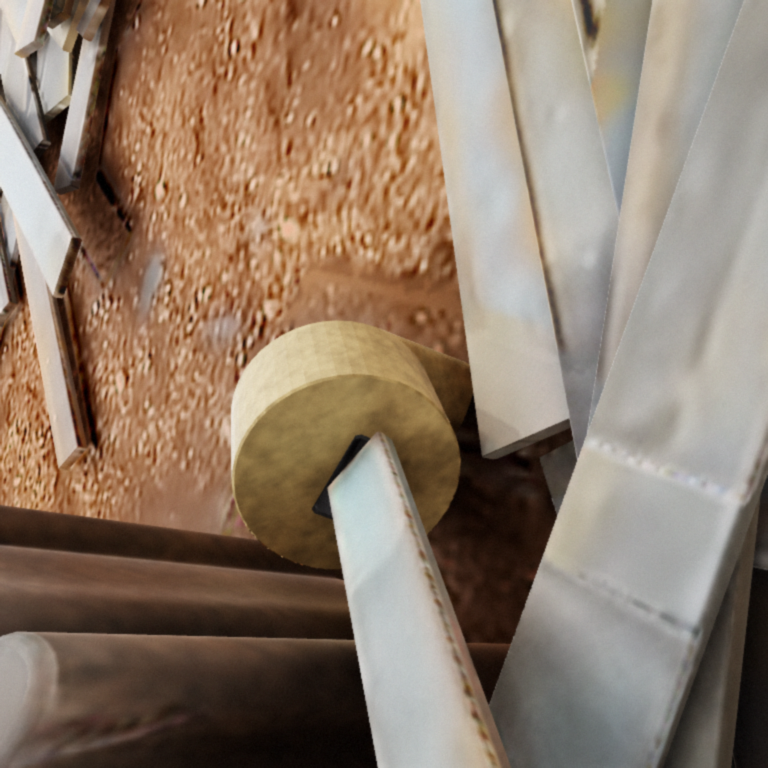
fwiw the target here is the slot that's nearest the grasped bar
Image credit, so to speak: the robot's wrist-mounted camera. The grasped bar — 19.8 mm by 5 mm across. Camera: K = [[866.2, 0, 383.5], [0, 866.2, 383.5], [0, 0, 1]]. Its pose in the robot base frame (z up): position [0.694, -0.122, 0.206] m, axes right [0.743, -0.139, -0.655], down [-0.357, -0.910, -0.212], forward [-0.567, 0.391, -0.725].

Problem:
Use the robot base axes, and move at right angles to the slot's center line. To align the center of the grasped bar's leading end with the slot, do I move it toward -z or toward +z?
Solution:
-z

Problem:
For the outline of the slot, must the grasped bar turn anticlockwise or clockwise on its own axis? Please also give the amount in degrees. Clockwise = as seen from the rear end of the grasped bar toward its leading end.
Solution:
anticlockwise, 12°

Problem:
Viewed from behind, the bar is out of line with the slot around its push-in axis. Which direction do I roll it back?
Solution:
Counterclockwise

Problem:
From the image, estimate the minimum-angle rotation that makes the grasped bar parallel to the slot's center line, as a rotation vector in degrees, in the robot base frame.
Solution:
[4, 0, -3]

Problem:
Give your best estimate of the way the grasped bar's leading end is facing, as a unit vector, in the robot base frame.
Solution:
[-0.50, 0.71, -0.49]

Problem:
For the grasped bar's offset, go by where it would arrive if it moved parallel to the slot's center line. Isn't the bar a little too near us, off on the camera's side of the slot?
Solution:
Yes

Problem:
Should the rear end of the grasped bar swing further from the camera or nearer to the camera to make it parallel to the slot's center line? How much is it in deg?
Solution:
further, 5°

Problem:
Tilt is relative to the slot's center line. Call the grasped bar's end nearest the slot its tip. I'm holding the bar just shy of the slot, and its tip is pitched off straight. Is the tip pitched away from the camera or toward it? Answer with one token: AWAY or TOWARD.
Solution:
AWAY

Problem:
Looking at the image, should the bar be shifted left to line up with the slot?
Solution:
Yes

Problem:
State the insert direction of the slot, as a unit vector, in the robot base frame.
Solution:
[-0.46, 0.77, -0.44]
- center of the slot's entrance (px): [348, 478]
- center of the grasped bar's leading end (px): [359, 465]
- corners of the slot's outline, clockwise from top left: [356, 436], [385, 448], [341, 519], [313, 508]
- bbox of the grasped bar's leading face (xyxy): [325, 429, 394, 500]
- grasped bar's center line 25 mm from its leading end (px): [373, 518]
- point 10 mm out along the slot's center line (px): [354, 501]
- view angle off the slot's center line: 34°
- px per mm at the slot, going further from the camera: 3.4
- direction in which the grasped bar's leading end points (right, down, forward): [-0.15, -0.37, 0.92]
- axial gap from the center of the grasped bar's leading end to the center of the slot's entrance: 4.3 mm
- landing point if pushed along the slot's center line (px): [357, 456]
